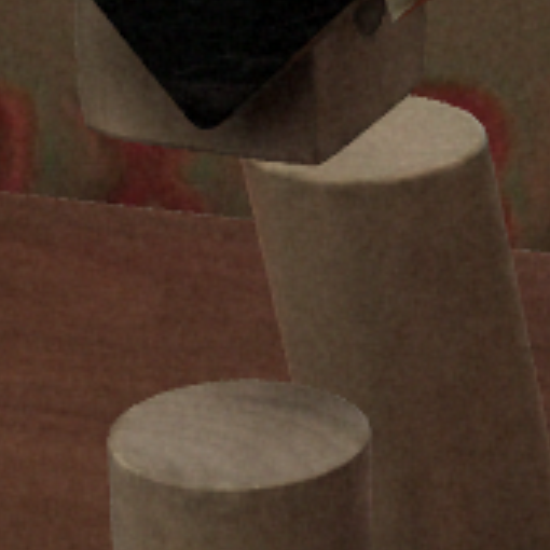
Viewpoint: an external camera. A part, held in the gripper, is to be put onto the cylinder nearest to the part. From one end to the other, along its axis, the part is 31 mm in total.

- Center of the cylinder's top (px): (238, 432)
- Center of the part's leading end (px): (252, 110)
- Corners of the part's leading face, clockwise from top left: (71, 138), (190, 52), (428, 82), (318, 172)
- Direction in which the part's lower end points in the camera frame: [0.03, 0.92, 0.38]
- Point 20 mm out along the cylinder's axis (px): (232, 263)
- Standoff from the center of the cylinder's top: 34.1 mm
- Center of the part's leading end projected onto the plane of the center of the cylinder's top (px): (262, 397)
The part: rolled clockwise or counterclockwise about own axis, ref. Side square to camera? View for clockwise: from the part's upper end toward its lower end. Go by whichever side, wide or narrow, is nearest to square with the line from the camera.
Clockwise
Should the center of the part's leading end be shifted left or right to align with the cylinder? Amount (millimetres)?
Left, 2.7 mm
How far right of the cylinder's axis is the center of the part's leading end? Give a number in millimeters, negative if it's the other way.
+2.7
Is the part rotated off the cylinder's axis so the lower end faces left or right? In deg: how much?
0°
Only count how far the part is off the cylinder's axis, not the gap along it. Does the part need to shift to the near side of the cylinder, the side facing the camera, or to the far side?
near
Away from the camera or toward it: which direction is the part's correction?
Toward the camera.
